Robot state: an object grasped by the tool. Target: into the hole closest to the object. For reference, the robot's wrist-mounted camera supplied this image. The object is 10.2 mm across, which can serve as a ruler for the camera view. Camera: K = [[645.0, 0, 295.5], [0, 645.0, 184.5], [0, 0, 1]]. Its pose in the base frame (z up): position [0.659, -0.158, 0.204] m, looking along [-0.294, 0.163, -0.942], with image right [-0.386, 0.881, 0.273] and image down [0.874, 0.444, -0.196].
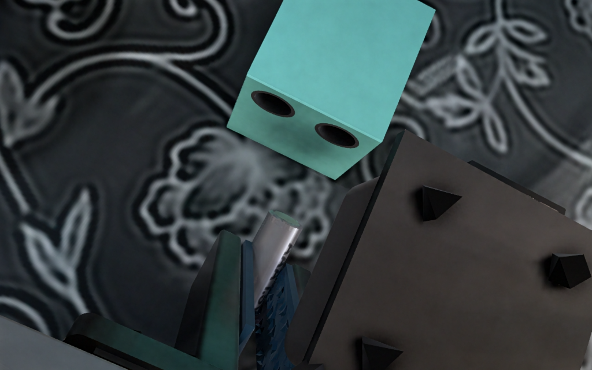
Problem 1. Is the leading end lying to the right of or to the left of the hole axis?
Left

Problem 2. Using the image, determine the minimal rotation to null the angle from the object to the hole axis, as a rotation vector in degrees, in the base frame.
[0, -25, 0]

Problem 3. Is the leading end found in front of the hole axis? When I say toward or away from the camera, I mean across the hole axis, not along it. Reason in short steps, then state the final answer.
Leading end at (287, 217), hole at (336, 135)
Gap along the axis ≈ 28.4 mm
Pushed straight in, it lands at (326, 127)
Its miss has a component of 3.5 px toward the viewer
Scale that way ≈ 1.37 px/mm
Offset = 3.5 / 1.37 = 2.6 mm
Answer: Yes

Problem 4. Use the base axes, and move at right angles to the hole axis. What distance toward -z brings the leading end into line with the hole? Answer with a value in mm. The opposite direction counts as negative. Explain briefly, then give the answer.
Move to the right ≈ 3.6 mm, along [0.00, 0.98, 0.19]
Move away from the viewer ≈ 2.6 mm, along [0.00, 0.19, -0.98]
z: 3.6 × 0.19 + 2.6 × -0.98 = -1.9 mm
Answer: 1.9

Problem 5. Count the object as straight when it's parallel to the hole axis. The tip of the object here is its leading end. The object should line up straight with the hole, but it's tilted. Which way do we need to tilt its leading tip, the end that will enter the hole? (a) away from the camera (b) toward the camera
a

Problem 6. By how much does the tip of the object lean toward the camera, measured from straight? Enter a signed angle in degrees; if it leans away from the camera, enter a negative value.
25°

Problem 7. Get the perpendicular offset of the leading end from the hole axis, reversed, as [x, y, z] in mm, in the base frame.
[0.0, 4.0, -1.8]

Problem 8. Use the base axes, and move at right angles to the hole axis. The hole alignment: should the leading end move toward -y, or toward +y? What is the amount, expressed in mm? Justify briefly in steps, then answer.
Move to the right ≈ 3.6 mm, along [0.00, 0.98, 0.19]
Move away from the viewer ≈ 2.6 mm, along [0.00, 0.19, -0.98]
y: 3.6 × 0.98 + 2.6 × 0.19 = 4.0 mm
Answer: +y, 4.0 mm

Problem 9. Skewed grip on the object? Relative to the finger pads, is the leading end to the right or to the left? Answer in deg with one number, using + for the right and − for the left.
0

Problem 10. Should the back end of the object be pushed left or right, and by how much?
Right, 5°

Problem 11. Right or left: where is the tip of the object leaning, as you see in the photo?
right
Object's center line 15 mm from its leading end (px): (261, 265)
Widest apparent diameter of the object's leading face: 38 px
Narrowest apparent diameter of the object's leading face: 7 px
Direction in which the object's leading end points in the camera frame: [0.47, -0.87, -0.13]
